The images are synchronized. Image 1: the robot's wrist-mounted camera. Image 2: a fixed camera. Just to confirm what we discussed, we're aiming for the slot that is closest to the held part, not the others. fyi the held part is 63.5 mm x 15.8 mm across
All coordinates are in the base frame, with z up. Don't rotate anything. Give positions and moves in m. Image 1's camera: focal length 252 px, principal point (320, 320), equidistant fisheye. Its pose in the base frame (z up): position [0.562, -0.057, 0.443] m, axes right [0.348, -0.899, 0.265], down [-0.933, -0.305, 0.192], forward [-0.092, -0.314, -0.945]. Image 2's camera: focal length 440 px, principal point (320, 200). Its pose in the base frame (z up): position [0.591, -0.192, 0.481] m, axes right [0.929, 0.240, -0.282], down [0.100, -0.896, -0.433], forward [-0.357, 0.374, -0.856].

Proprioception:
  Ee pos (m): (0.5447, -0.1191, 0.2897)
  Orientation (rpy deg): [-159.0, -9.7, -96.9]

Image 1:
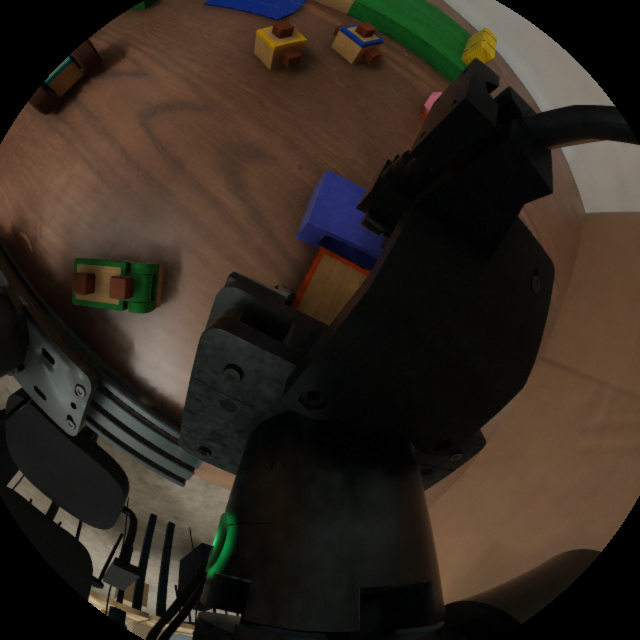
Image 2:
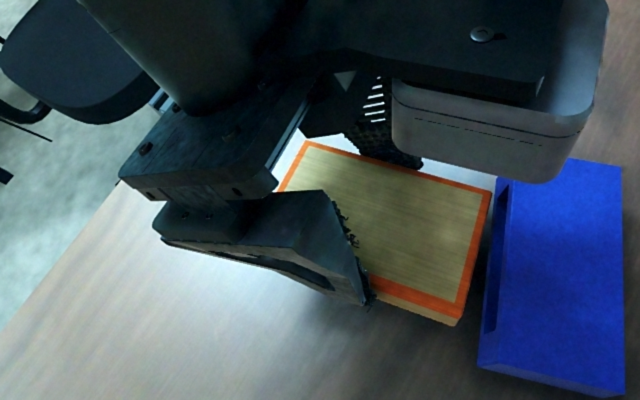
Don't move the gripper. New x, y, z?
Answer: (0.5447, -0.1191, 0.2897)
